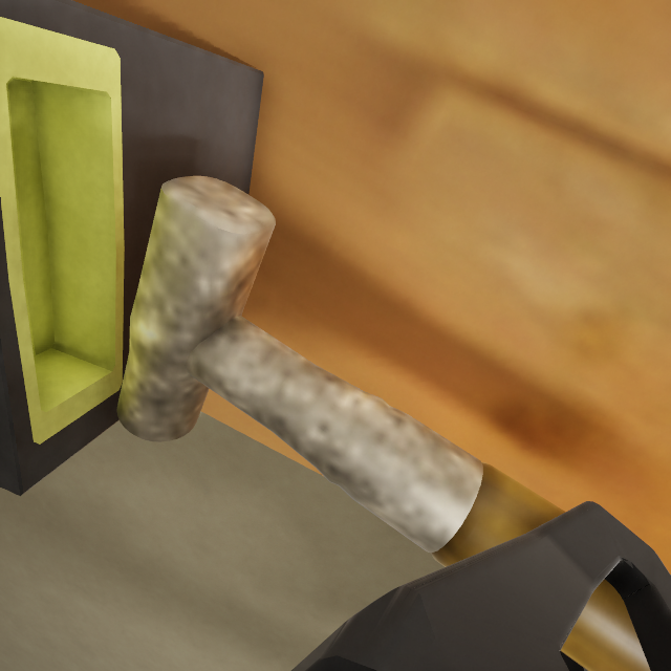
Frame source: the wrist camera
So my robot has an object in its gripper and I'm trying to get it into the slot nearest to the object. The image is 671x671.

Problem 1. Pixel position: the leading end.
[148, 299]
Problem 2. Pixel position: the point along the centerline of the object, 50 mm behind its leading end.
[330, 422]
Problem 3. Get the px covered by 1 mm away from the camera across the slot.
3.9
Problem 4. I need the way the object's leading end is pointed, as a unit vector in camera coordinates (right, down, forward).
[-0.84, -0.54, 0.11]
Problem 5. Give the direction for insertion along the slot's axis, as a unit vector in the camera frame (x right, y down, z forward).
[-0.94, -0.32, 0.16]
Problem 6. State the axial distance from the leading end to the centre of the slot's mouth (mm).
9.4 mm
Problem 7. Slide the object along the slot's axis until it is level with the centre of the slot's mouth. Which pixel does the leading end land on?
[113, 287]
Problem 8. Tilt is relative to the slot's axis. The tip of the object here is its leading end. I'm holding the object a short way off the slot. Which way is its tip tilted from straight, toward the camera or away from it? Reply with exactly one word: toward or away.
toward
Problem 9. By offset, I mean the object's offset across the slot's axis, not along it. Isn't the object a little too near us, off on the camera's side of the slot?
No
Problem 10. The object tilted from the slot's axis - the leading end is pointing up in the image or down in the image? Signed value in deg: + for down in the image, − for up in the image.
-14
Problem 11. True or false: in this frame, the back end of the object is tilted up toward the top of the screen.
False
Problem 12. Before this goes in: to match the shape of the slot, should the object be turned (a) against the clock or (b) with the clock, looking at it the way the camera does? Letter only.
b
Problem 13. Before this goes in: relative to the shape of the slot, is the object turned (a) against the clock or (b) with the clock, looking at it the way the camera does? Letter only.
a
